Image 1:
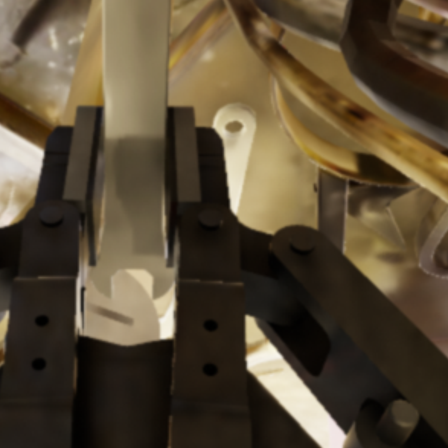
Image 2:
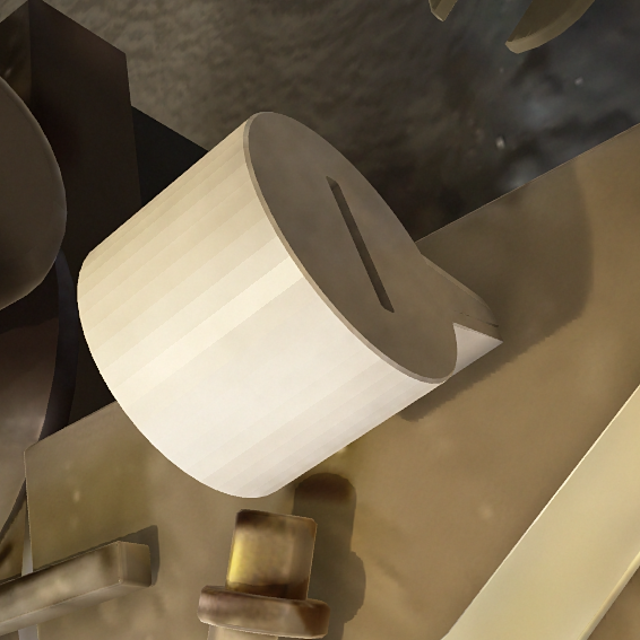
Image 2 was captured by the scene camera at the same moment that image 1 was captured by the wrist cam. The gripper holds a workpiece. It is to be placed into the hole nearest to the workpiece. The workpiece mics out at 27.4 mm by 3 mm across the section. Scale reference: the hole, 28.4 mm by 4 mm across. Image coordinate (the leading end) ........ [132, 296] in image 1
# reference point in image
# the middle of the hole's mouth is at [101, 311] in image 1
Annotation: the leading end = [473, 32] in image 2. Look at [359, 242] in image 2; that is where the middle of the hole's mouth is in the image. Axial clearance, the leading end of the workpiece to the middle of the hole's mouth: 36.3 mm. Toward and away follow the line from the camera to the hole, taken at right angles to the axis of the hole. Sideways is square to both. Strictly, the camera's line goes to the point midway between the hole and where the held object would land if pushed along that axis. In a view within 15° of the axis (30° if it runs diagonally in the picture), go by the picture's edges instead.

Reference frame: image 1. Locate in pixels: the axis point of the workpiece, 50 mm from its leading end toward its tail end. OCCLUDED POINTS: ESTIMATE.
[133, 182]
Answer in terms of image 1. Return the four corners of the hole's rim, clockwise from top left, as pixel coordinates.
[68, 295], [133, 318], [133, 326], [67, 303]
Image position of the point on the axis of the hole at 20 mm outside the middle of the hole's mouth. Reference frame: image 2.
[455, 170]
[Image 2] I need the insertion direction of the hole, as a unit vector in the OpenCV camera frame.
[-0.75, 0.54, 0.39]
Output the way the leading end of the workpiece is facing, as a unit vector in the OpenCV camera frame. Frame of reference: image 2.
[-0.53, 0.84, 0.10]
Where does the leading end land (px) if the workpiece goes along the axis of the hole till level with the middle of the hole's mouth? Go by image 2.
[282, 184]
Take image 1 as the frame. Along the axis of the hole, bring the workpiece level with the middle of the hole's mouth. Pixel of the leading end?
[87, 348]
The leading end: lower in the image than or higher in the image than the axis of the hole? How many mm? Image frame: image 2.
higher, 14.6 mm
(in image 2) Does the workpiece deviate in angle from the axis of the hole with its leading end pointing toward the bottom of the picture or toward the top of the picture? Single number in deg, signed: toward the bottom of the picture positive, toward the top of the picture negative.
20.3
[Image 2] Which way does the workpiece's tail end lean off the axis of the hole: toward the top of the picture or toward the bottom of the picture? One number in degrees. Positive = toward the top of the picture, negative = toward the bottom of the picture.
20.3
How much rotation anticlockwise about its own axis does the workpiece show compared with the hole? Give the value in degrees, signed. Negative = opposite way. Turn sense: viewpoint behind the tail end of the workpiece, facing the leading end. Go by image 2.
1.6
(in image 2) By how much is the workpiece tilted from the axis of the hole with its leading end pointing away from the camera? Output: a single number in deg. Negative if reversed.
-18.8
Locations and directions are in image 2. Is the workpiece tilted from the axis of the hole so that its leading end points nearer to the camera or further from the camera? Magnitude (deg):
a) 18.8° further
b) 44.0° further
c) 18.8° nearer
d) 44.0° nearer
c
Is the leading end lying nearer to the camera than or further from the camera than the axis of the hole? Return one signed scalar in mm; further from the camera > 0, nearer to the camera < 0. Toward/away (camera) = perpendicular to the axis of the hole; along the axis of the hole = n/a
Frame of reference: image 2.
-12.2
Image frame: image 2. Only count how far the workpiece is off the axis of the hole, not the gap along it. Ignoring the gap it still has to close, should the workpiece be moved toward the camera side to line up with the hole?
No
